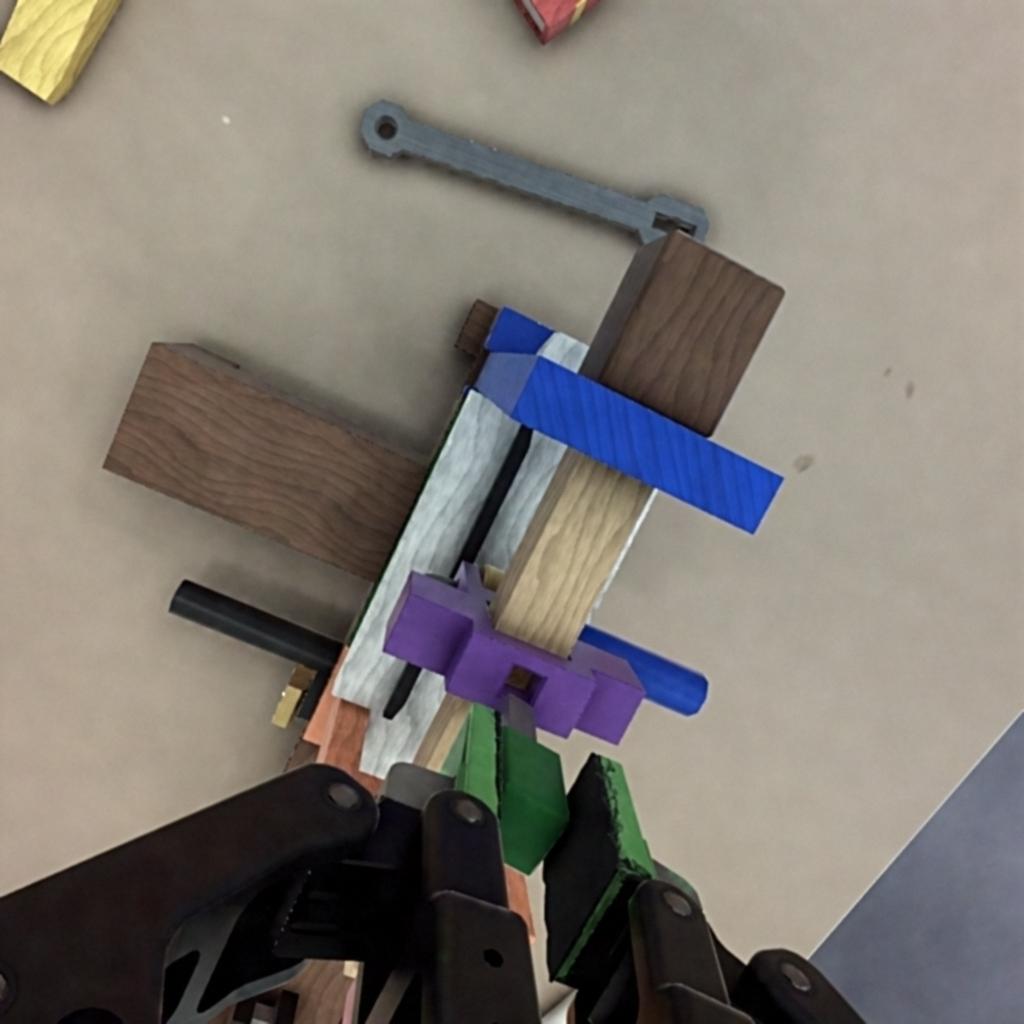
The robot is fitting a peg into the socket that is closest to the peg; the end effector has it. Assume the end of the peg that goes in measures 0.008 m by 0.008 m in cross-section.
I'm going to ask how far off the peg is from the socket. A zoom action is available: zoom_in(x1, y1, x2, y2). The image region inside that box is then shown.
zoom_in(460, 660, 600, 800)
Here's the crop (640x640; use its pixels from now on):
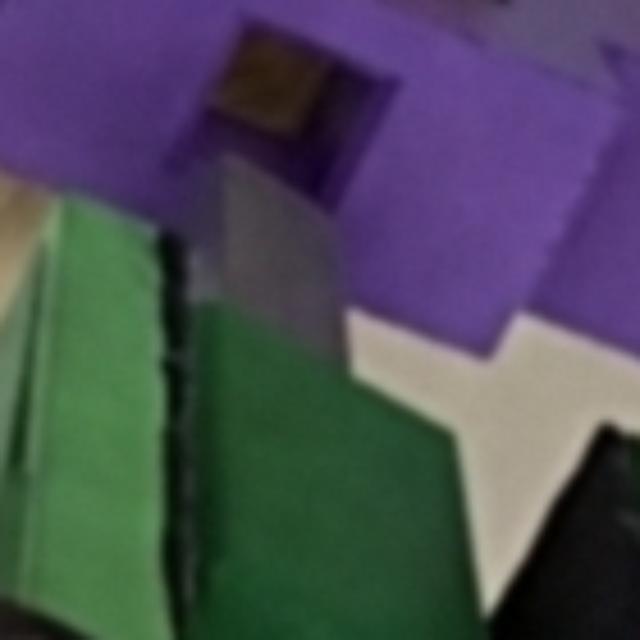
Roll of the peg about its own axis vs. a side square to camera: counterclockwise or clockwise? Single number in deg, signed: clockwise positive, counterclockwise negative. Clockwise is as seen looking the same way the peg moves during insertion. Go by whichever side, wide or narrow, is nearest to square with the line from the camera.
34
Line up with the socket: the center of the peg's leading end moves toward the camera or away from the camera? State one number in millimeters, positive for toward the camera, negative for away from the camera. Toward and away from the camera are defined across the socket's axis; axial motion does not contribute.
2.7
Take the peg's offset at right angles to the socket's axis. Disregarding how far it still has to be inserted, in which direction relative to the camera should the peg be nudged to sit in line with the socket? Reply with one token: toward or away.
toward
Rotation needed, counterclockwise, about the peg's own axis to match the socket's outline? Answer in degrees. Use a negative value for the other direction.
7
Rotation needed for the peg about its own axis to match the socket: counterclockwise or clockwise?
counterclockwise
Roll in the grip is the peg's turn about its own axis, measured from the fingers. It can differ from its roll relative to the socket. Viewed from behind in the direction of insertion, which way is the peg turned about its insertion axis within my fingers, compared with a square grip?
Clockwise
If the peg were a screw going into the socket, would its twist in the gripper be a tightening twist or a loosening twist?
It would be a tightening twist of 7 degrees.
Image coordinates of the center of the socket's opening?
[281, 123]
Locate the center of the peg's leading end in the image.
[240, 207]
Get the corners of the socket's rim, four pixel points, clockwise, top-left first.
[243, 22], [390, 82], [319, 222], [173, 163]
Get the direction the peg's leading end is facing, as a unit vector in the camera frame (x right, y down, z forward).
[-0.02, -0.22, 0.97]
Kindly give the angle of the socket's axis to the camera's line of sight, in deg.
26 degrees
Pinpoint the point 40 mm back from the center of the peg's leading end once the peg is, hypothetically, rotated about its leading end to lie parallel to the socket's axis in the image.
[334, 608]
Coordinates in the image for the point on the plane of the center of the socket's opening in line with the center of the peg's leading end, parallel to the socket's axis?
[233, 180]
